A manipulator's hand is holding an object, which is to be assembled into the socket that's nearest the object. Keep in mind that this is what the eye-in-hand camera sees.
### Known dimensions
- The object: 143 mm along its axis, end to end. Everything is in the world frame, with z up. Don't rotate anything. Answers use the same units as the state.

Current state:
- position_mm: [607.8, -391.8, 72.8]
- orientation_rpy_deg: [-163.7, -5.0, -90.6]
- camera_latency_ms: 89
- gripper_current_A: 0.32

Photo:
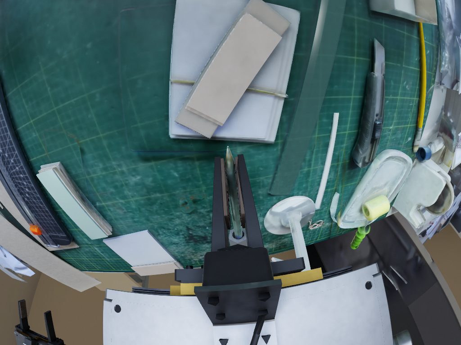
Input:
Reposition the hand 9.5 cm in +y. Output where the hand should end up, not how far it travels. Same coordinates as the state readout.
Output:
[607.8, -296.8, 72.8]
